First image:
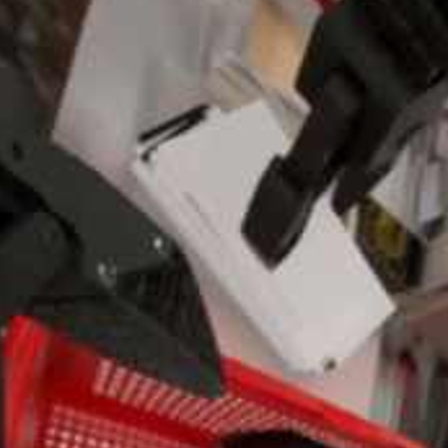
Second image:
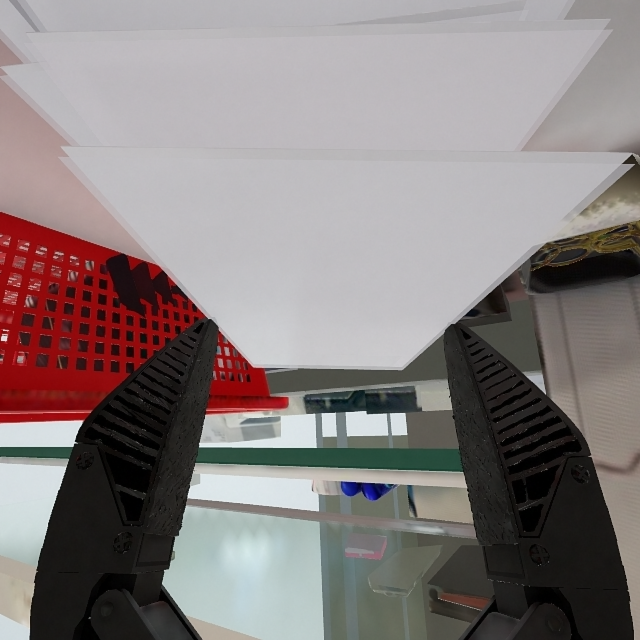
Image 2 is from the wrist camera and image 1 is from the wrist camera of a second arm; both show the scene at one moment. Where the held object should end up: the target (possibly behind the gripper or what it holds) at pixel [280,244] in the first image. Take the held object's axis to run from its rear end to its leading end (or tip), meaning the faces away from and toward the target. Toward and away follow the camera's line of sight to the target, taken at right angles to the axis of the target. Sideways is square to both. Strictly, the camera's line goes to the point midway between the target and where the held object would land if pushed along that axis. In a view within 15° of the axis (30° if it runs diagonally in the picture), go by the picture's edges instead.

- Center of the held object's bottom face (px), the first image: [301, 238]
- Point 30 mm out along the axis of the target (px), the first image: [301, 228]
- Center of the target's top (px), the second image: [318, 265]
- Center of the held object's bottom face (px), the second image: [331, 320]
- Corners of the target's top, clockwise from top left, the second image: [19, 41], [617, 27], [391, 319], [243, 325]
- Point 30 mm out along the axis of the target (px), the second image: [322, 344]
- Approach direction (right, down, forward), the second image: [-0.04, -0.97, 0.25]
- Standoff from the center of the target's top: 20.1 mm
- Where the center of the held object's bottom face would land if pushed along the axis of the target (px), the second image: [328, 270]
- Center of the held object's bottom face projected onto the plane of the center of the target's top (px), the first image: [287, 249]
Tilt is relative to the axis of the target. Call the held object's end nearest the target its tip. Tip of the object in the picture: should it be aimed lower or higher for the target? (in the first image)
higher
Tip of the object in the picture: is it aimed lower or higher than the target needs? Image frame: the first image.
lower
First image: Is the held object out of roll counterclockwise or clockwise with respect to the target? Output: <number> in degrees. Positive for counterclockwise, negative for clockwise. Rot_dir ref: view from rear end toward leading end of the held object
1
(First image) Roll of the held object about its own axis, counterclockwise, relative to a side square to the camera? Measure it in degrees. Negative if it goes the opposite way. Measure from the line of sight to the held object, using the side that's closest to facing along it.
-2
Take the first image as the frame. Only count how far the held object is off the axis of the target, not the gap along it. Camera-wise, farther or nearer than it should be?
Farther
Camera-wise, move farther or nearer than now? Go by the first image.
Nearer
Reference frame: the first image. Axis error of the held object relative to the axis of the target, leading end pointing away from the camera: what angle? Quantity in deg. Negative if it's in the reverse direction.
4
